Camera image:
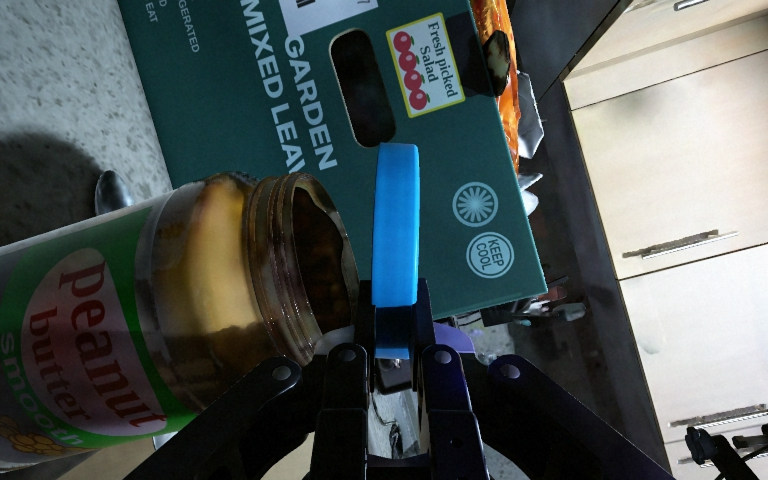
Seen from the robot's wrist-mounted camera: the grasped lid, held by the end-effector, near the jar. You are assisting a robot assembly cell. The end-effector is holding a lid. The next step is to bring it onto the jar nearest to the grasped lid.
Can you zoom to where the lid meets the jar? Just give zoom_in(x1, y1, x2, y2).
zoom_in(60, 60, 480, 480)
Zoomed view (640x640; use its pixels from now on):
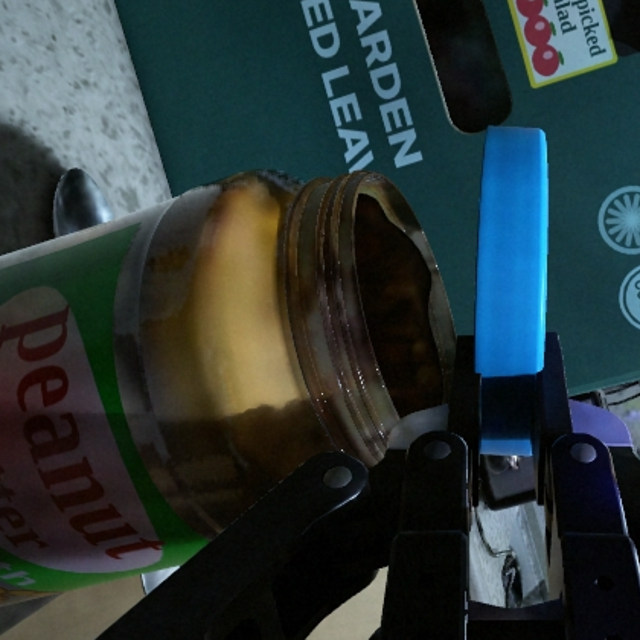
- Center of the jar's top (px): (416, 313)
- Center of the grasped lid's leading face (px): (484, 288)
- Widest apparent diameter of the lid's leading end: 328 px
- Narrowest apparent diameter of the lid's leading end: 15 px
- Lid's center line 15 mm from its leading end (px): (534, 289)
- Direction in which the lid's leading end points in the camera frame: [-1.00, -0.03, 0.03]
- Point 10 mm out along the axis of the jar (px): (450, 304)
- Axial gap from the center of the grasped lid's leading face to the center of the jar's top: 18.9 mm
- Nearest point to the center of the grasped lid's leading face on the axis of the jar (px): (479, 296)
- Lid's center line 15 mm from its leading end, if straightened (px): (532, 275)
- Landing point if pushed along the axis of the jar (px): (424, 304)
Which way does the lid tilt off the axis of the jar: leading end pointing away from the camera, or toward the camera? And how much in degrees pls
Toward, 7°
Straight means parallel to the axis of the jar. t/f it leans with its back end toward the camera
false
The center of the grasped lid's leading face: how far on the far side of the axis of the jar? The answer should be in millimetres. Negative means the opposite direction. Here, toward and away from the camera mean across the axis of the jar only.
10.6
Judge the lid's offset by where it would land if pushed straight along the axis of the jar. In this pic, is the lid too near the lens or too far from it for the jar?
Too far
